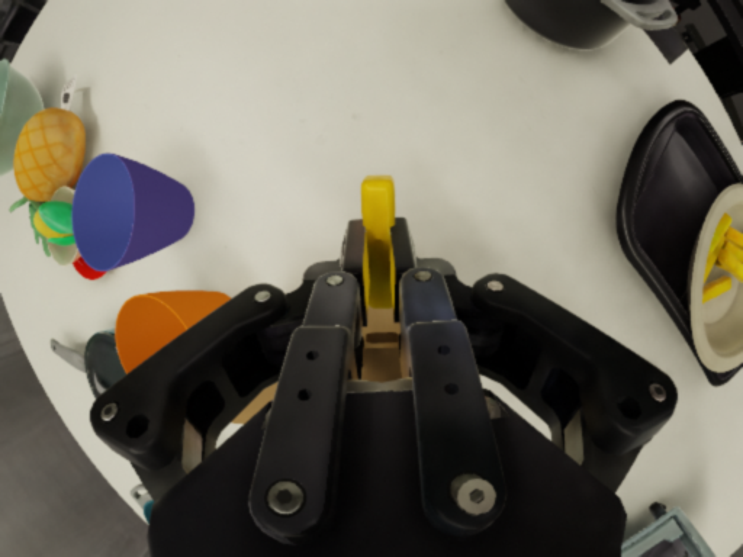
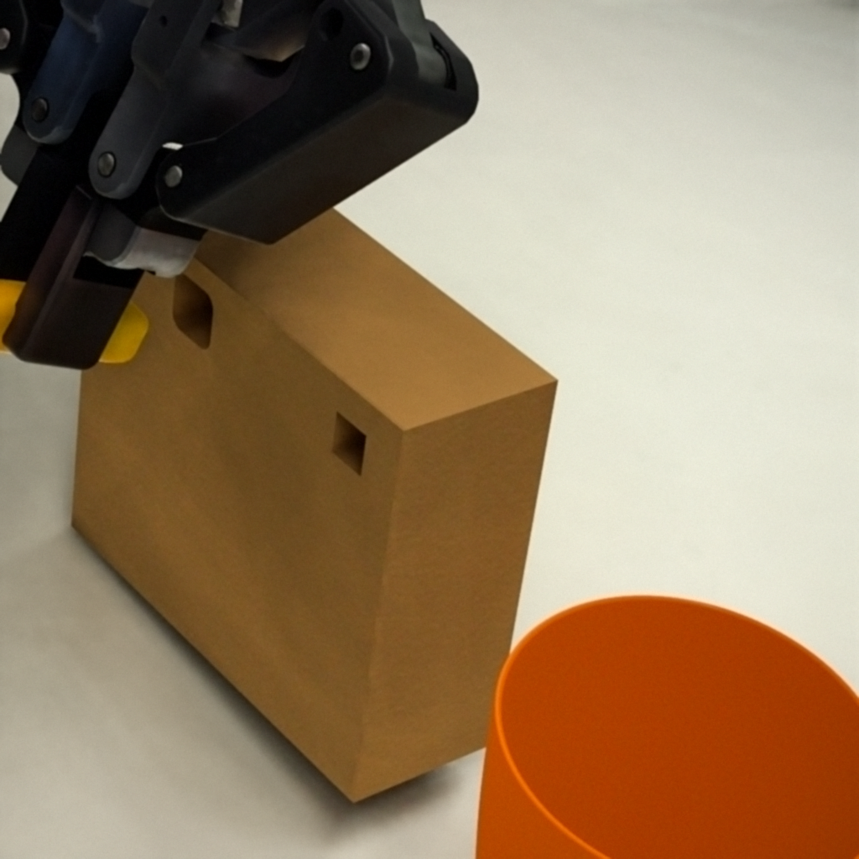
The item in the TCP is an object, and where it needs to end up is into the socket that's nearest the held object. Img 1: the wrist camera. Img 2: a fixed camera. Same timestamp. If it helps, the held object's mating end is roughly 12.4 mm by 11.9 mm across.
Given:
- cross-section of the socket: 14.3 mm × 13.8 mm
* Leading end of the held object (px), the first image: (382,303)
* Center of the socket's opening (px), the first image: (382,337)
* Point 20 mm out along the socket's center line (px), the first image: (381,292)
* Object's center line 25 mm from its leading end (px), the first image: (380,249)
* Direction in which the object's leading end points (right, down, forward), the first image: [0.05, 0.86, 0.51]
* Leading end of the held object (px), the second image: (131,329)
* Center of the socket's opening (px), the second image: (192,311)
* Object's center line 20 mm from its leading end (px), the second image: (57,321)
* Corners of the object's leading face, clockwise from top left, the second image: (128,292), (156,322), (133,366), (106,336)
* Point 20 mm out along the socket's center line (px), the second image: (111,334)
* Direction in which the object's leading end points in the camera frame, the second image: [0.66, 0.05, 0.75]
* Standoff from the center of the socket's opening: 15.2 mm
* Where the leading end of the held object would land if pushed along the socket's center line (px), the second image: (192,312)
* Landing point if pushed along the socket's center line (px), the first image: (382,337)
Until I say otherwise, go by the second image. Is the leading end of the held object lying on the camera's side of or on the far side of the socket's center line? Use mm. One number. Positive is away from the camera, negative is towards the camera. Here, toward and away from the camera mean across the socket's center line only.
+0.3
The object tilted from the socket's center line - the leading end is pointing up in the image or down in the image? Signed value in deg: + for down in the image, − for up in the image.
+16.1
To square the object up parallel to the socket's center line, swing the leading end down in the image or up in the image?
Up
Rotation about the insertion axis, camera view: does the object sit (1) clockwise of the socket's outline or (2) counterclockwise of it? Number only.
1
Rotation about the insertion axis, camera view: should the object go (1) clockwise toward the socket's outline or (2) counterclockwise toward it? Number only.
2
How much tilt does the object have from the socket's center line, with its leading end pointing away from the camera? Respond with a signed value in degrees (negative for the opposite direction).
+14.9
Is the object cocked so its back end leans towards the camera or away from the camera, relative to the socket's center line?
Towards
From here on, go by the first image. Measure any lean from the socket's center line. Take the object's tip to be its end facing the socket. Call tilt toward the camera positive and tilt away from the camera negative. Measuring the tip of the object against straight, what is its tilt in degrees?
-21.8°
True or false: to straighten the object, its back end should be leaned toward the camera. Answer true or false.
false
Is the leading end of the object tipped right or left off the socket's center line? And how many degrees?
1.0° right
